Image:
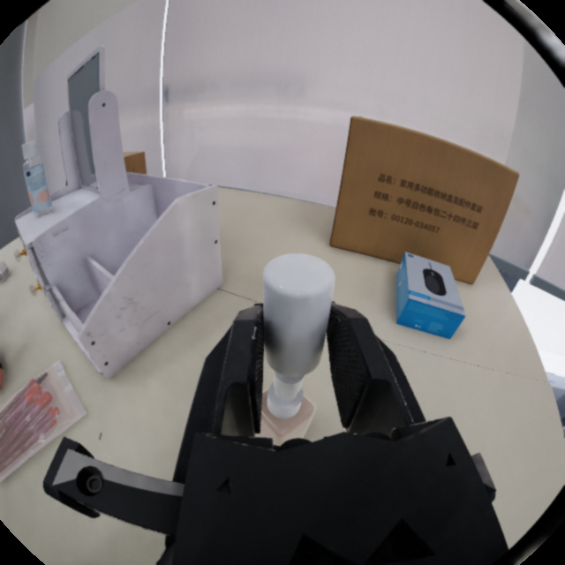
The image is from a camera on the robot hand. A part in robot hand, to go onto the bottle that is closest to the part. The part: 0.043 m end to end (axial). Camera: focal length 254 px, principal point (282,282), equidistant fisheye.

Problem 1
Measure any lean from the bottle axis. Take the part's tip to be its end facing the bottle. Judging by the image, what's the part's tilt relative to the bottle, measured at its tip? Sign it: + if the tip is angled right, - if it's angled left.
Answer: 4°

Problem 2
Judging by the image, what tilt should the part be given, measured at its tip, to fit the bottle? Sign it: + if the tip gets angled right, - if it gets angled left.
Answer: -4°

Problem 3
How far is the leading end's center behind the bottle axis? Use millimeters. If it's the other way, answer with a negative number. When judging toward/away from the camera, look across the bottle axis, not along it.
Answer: -2.1

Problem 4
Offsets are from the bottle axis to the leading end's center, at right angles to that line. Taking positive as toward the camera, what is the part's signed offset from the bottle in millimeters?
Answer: +2.1 mm

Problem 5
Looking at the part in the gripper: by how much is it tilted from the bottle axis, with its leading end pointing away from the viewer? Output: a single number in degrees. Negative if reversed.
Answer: 0

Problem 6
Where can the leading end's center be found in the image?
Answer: (293,353)

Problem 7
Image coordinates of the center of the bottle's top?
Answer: (290,370)

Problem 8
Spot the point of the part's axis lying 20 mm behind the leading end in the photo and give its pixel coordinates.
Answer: (295,320)

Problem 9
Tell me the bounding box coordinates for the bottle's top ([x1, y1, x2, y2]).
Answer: [274, 358, 305, 383]

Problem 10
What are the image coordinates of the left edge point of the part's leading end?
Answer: (265,349)

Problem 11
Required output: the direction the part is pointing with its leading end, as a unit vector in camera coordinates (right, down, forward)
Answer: [-0.02, 0.80, 0.59]

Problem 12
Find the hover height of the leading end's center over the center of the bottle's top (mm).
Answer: 16.4

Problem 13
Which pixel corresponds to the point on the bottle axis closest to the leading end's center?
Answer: (293,349)

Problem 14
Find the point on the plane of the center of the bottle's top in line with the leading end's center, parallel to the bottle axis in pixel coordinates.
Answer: (289,373)
